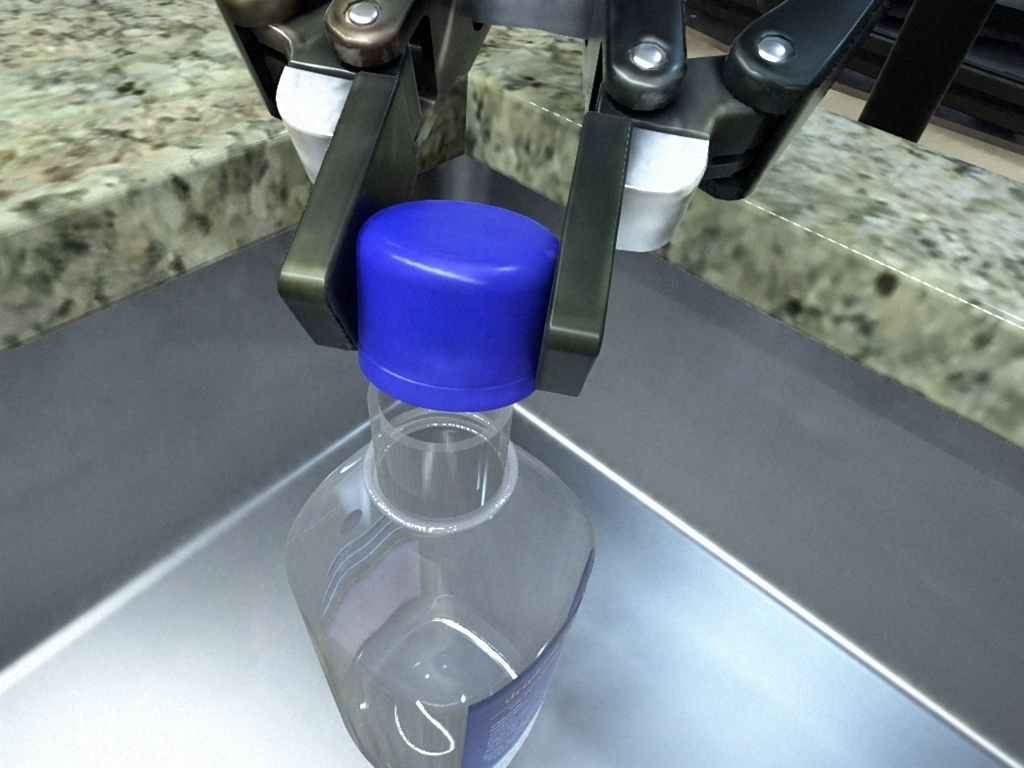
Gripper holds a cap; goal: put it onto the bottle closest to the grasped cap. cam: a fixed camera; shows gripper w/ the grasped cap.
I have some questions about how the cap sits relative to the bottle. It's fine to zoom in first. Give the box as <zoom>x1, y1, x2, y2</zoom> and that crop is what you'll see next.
<zoom>260, 90, 680, 510</zoom>
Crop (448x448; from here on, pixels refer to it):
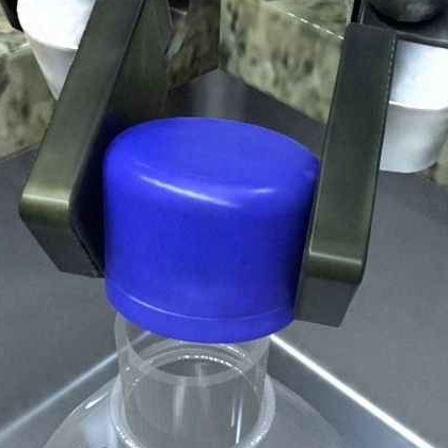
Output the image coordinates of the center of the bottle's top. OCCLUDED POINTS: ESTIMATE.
[194, 323]
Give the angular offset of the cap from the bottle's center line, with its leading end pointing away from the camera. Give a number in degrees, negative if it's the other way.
-14.2
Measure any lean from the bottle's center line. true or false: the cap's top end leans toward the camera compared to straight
false
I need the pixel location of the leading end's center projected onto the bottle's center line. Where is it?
[194, 284]
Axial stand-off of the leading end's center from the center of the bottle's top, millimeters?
9 mm
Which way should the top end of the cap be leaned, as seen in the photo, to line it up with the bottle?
Left
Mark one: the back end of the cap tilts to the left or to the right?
right
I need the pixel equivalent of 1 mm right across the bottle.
6.2
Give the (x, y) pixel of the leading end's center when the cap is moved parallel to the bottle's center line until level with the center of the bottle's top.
[204, 326]
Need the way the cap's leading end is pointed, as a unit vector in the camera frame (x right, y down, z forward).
[-0.13, 0.84, 0.53]
